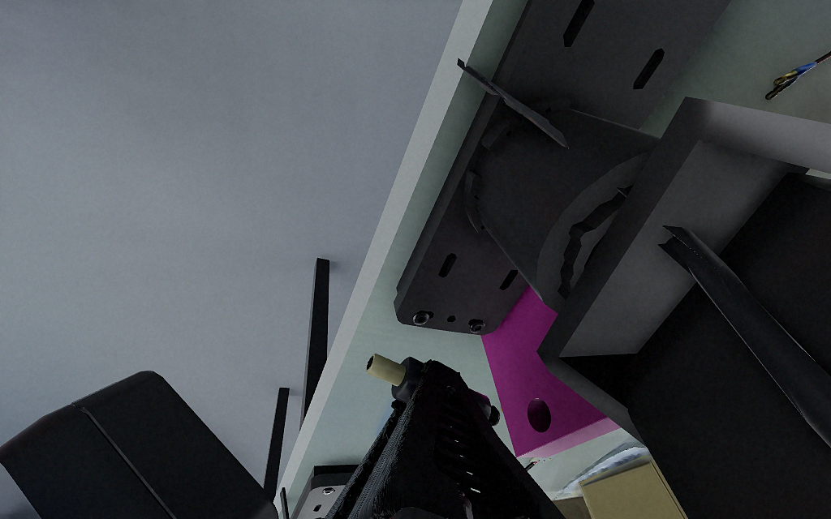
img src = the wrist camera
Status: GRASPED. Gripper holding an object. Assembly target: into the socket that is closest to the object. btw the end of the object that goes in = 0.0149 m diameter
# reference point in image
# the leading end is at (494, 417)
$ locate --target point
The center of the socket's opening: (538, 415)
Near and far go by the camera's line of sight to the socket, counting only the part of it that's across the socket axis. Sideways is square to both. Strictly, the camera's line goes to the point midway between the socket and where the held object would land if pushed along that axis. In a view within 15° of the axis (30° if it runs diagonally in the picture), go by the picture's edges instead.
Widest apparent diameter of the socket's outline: 35 px
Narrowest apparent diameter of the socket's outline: 23 px
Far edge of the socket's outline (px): (527, 414)
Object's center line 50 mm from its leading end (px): (405, 378)
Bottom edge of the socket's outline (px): (540, 432)
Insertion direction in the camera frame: [0.90, 0.22, 0.38]
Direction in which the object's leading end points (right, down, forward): [0.84, 0.47, 0.26]
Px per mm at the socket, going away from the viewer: 1.5
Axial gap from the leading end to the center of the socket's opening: 28.4 mm
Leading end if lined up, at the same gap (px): (494, 413)
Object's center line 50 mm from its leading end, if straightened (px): (398, 414)
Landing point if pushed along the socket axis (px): (539, 419)
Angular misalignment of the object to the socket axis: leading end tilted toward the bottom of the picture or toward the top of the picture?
Down
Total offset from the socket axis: 1.9 mm
